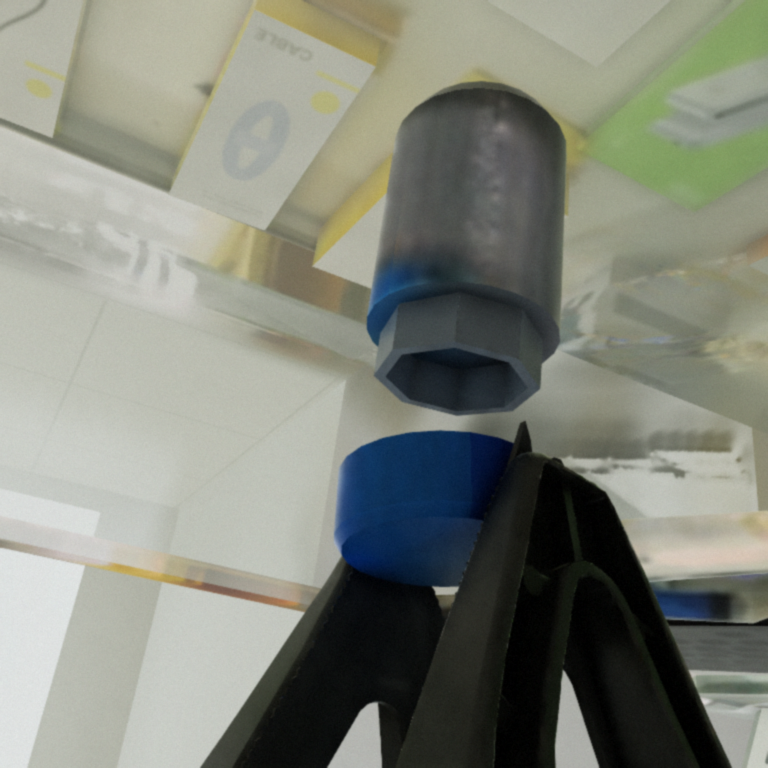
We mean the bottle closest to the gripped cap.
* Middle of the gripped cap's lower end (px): [441, 479]
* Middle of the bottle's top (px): [455, 382]
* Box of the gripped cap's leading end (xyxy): [338, 430, 546, 519]
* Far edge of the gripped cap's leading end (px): [438, 519]
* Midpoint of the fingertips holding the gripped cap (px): [465, 520]
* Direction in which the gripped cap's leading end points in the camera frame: [0.04, -0.85, 0.52]
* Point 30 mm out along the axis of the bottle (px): [431, 628]
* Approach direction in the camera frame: [0.12, -0.90, 0.43]
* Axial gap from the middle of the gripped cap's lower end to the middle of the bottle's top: 11.2 mm
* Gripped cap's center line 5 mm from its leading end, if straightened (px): [437, 518]
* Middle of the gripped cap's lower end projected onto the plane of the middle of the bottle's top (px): [449, 398]

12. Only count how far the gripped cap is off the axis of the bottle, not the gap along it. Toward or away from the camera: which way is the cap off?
Away from the camera

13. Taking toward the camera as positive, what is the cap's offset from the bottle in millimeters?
-4.9 mm

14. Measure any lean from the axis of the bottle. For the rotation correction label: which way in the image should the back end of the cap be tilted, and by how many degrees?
Left, 5°

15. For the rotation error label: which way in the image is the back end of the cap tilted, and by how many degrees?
Right, 5°

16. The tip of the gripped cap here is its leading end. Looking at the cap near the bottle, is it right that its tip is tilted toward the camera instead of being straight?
No

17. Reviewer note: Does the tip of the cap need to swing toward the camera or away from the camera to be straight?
The tip needs to swing 6° toward the camera.
